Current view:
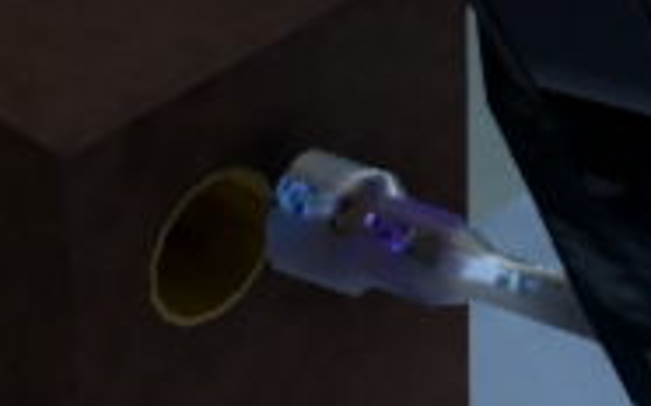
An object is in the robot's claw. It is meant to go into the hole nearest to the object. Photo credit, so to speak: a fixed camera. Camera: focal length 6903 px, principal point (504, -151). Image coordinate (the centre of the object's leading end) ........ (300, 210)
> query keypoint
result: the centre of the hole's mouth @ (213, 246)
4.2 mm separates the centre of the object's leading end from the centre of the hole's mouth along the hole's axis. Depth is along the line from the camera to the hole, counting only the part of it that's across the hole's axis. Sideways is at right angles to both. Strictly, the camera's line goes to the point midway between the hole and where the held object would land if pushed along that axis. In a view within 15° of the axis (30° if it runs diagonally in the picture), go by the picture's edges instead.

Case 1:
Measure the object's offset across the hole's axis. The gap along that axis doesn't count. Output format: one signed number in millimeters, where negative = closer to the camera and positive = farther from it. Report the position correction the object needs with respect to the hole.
-2.0
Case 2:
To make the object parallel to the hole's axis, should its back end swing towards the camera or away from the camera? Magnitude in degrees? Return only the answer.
7° towards
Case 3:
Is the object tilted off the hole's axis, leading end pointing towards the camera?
yes
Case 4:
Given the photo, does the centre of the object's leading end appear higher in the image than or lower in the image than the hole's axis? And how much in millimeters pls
6.2 mm higher
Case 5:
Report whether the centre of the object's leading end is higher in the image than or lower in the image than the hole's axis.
higher
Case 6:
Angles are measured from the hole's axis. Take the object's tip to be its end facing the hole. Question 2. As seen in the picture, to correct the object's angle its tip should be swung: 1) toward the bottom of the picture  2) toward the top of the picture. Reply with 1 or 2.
2
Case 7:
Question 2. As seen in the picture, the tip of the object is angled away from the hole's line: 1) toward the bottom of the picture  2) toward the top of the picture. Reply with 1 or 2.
1
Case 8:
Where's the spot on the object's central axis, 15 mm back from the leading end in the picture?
(456, 263)
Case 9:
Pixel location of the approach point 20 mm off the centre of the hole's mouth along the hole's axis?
(385, 351)
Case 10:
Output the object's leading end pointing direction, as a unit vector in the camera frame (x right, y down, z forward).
[-0.85, -0.26, 0.46]
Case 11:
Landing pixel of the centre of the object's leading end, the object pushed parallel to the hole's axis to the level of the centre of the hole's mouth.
(265, 189)
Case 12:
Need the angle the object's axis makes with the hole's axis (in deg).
13
